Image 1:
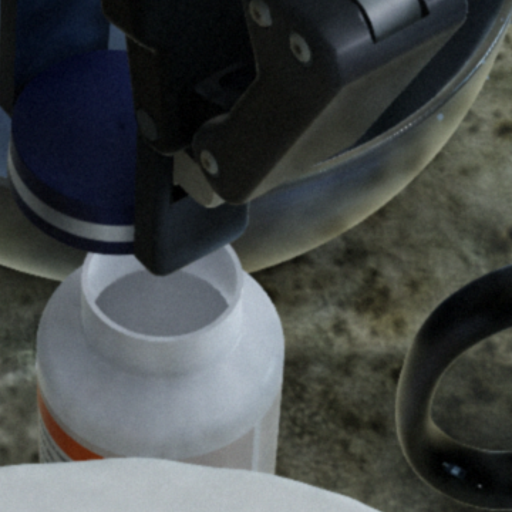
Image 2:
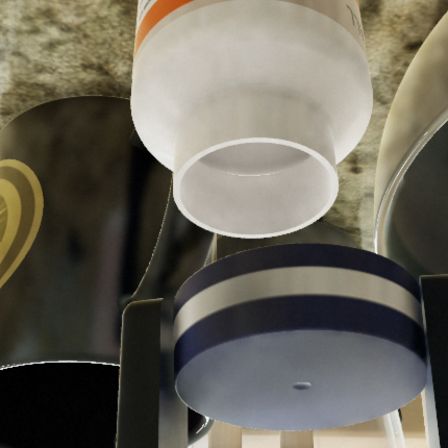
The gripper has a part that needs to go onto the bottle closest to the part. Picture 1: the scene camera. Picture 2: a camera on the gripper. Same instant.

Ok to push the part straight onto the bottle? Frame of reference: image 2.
No. Move the part 6.1 mm left and 7.3 mm farther from the camera. Then slide it straight on.
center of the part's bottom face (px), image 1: (114, 173)
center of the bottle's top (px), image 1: (162, 277)
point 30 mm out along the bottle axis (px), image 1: (165, 177)
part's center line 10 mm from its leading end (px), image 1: (116, 138)
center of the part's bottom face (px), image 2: (297, 307)
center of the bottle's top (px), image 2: (255, 191)
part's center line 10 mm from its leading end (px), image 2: (300, 365)
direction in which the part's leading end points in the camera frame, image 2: [-0.03, -0.79, 0.61]
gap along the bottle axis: 29.4 mm
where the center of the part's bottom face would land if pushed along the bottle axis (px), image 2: (287, 166)
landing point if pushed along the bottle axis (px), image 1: (114, 271)

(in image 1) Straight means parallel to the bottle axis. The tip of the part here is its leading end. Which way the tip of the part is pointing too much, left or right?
It points too much to the left.

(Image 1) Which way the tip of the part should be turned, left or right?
It should be turned to the right.
